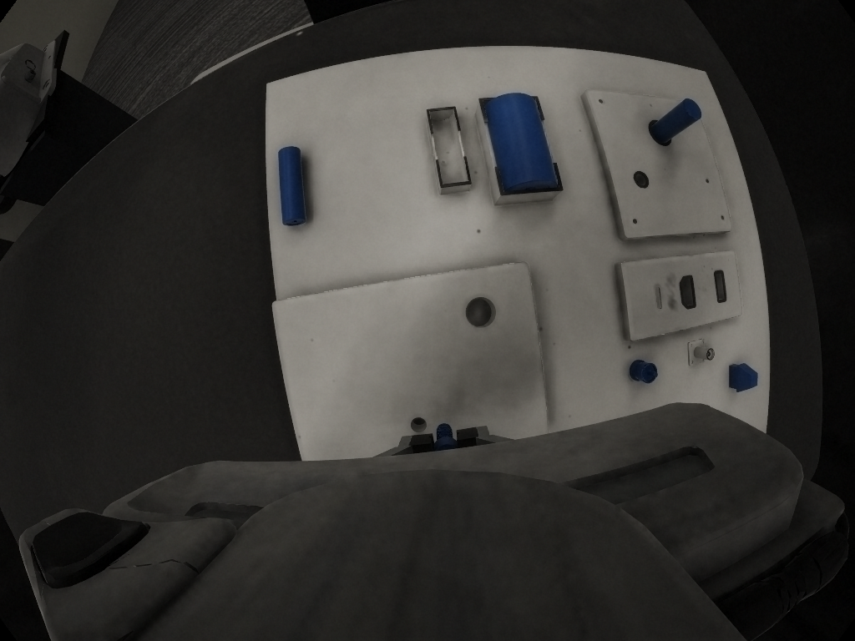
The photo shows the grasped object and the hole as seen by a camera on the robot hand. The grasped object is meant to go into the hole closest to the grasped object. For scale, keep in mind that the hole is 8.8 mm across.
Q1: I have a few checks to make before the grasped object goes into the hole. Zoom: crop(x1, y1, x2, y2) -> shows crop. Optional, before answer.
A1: crop(360, 360, 480, 480)
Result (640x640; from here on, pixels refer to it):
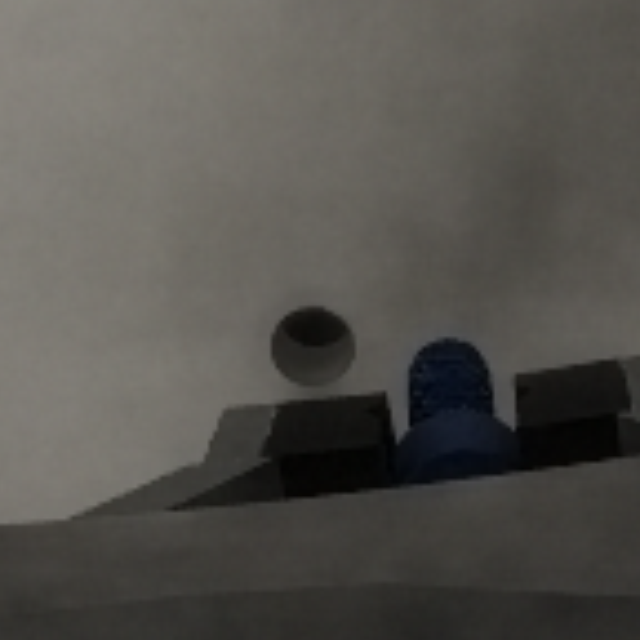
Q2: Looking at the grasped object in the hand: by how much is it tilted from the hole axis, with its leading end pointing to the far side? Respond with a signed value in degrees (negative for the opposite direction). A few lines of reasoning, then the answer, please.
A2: If it were straight, the grasped object would be seen about 19° from end-on
It's seen about 25° from end-on
Its tail end leans 25 - 19 = 6° to the far side, so its leading end points to the near side
So: -6
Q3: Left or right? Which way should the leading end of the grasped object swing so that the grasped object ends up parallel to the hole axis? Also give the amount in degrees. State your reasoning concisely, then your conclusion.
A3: Leading end at (448, 375)
20 mm back along its center line: (460, 467)
If it were straight, that would be at (458, 446)
The difference has a component of 1.5 px right
At about 11.14 px/mm, that's 1.5 / 11.14 = 0.1 mm
Its tail end leans asin(0.1 / 20) = 0° that way
So: 0°
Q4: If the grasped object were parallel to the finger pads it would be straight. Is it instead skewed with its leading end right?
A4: no
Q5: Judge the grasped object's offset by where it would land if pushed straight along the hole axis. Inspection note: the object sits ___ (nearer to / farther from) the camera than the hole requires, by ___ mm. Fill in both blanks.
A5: Nearer to, 1.5 mm
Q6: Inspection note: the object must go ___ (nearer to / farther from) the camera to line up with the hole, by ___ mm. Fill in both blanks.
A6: Farther from, 1.5 mm
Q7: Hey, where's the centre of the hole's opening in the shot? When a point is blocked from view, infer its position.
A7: (312, 348)
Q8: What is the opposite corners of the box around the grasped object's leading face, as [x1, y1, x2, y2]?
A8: [407, 338, 490, 411]
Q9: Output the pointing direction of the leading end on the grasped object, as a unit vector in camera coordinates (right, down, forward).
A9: [-0.01, -0.13, 0.99]
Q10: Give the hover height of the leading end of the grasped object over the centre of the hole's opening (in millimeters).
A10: 14.8 mm
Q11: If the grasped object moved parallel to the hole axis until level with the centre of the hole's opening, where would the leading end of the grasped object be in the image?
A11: (442, 331)
